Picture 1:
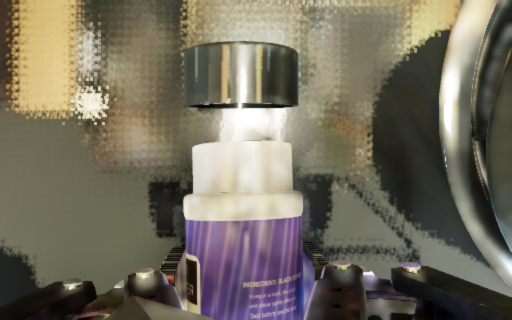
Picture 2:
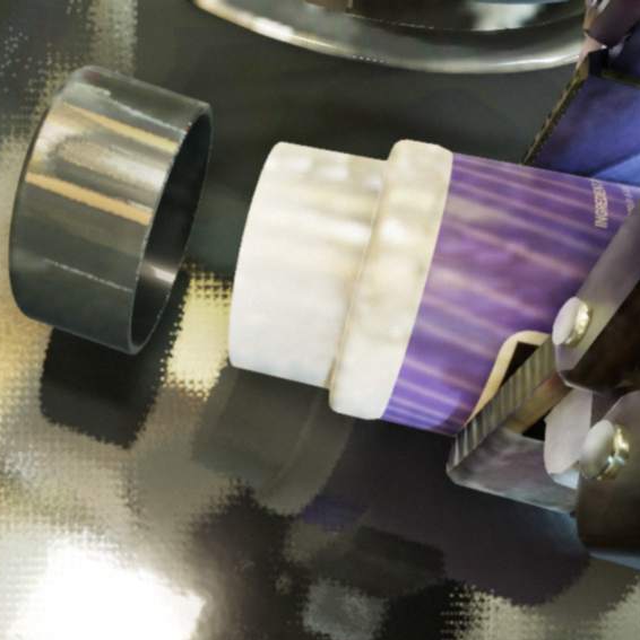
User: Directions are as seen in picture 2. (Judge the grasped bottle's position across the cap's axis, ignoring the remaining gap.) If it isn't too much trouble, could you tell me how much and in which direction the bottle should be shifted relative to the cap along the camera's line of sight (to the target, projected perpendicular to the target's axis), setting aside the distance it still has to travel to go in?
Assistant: 1 mm away from the camera

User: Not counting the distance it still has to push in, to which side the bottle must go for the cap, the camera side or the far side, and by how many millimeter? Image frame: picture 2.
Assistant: To the far side, 1 mm.

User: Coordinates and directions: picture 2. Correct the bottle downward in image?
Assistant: Yes

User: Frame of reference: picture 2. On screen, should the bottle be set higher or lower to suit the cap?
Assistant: lower

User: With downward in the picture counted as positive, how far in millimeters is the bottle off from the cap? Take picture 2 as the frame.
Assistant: -1 mm

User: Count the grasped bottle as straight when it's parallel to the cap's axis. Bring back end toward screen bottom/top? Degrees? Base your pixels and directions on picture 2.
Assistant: Toward screen bottom, 7°

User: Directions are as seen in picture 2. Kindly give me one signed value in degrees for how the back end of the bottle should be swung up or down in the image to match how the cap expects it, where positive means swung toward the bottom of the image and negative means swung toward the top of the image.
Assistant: +7°

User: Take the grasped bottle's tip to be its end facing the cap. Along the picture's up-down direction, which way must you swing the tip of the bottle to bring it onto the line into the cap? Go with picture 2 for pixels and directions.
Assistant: Upward

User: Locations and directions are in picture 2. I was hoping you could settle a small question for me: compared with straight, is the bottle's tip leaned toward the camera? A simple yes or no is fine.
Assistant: No
